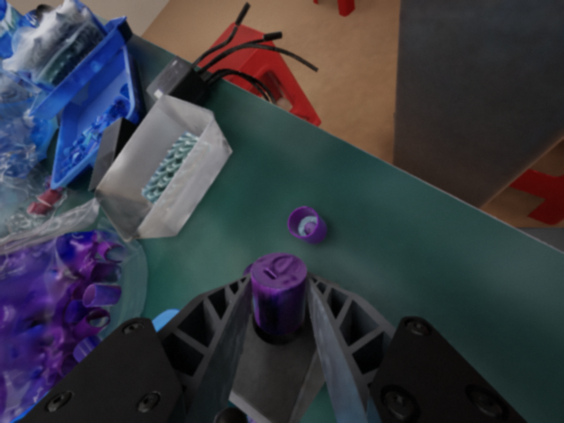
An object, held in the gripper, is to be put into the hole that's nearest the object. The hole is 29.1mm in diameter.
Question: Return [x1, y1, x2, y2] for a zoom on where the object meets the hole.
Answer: [200, 230, 350, 380]
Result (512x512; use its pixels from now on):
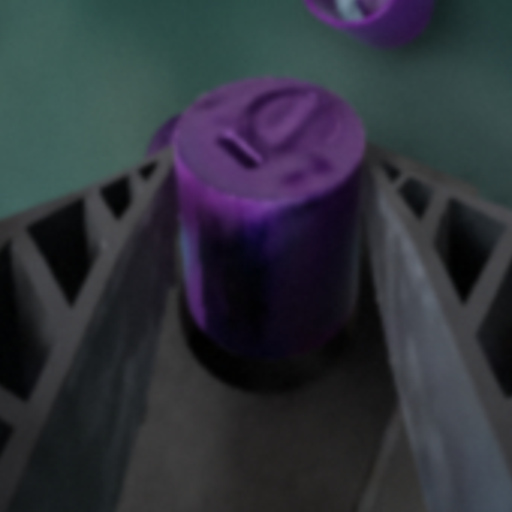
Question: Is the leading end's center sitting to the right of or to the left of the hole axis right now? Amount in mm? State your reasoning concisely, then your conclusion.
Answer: Leading end at (271, 281), hole at (267, 296)
Gap along the axis ≈ 4.0 mm
Pushed straight in, it lands at (272, 294)
Its miss has a component of 4.2 px to the right
Scale that way ≈ 6.09 px/mm
Offset = 4.2 / 6.09 = 0.7 mm
Final answer: Right, 0.7 mm
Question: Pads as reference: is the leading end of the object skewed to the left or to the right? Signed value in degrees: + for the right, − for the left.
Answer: 0
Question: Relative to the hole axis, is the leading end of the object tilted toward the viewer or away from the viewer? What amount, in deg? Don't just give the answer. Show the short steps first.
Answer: If it were straight, the object would be seen about 30° from end-on
It's seen about 40° from end-on
Its back end leans 40 - 30 = 10° away from the viewer, so its leading end points toward the viewer
Final answer: Toward, 10 degrees
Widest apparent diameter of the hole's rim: 179 px
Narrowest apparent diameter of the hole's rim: 174 px
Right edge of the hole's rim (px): (356, 294)
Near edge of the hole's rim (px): (269, 393)
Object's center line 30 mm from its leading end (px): (269, 131)
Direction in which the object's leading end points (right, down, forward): [0.01, 0.91, 0.41]
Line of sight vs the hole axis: 29 degrees
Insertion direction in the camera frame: [0.00, 0.82, 0.57]
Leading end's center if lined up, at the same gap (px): (267, 283)
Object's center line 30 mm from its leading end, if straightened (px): (269, 161)
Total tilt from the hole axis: 11 degrees
